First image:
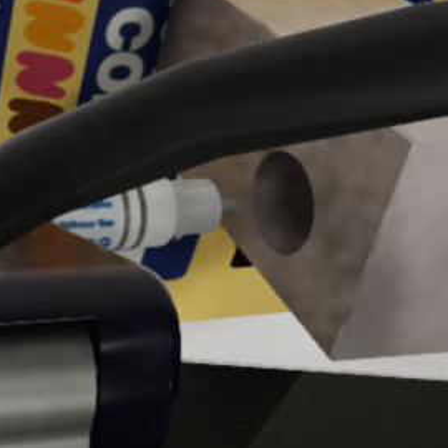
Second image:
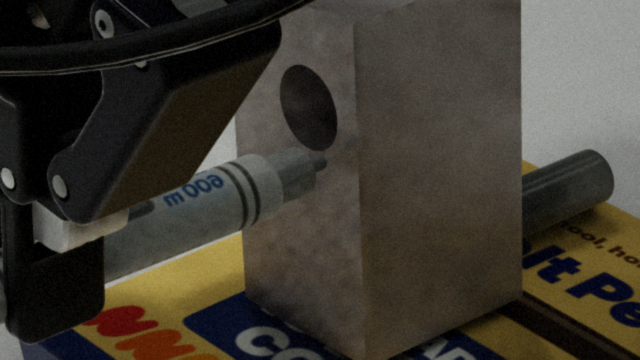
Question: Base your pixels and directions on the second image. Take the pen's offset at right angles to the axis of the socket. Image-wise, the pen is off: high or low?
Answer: Low
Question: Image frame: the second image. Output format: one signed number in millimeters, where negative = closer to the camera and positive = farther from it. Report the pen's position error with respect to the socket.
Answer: -1.1
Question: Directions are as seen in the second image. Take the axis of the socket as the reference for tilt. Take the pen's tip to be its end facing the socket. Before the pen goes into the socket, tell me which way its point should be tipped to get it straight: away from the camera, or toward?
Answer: Toward
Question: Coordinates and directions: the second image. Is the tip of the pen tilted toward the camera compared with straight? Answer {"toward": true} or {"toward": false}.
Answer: {"toward": false}
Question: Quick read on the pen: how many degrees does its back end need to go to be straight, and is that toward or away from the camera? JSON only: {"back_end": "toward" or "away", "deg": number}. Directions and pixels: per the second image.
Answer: {"back_end": "away", "deg": 2}
